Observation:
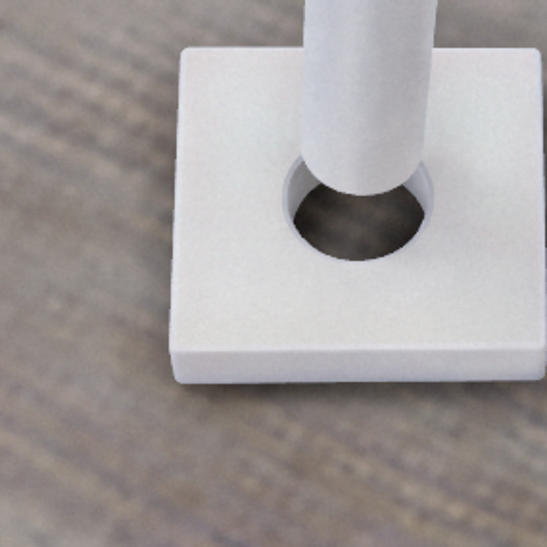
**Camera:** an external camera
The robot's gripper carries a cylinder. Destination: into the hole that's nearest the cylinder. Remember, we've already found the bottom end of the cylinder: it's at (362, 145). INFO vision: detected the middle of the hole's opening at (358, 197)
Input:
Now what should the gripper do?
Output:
Swing the cylinder's top 3° to the left and 4° toward the viewer, pivoting on its lower end. Shift the cylinder 1 mm to the left and 2 mm toward the viewer. Then push it straight in.
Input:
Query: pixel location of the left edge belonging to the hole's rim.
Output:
(287, 200)
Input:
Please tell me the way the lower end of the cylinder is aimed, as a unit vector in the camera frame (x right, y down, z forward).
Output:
[-0.08, 0.50, 0.86]
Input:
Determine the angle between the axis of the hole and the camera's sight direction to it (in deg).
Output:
29
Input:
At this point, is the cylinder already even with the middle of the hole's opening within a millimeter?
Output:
No
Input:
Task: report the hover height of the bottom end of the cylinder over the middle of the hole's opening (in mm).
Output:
9
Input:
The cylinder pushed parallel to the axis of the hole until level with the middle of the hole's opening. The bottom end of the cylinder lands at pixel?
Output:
(364, 182)
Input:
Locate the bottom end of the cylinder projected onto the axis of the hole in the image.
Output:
(356, 160)
